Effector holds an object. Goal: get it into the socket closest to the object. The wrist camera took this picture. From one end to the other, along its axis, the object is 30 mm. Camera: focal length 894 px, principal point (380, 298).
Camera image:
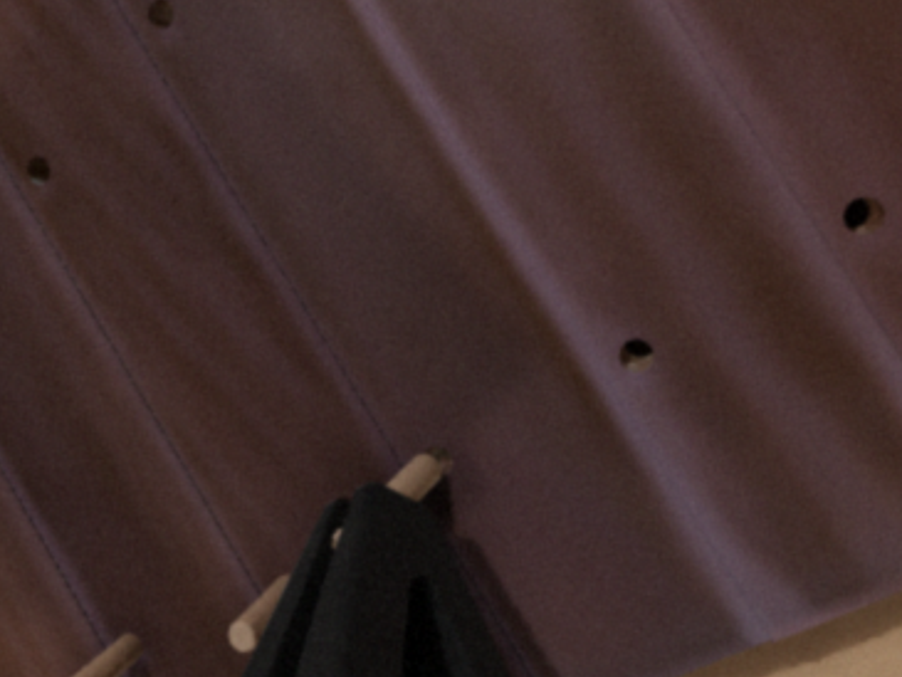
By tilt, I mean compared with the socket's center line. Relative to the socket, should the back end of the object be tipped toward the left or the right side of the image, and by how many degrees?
Toward the right side, 7 degrees

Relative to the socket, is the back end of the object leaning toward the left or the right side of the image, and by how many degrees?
Toward the left side, 7 degrees

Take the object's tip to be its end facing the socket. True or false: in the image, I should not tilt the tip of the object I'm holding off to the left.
False

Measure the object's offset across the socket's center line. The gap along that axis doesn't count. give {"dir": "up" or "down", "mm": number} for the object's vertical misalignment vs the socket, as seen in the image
{"dir": "down", "mm": 0.9}

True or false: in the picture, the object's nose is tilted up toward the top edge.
True

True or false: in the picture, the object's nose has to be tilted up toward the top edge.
False

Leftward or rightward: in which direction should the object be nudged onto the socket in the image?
Rightward

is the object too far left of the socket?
yes
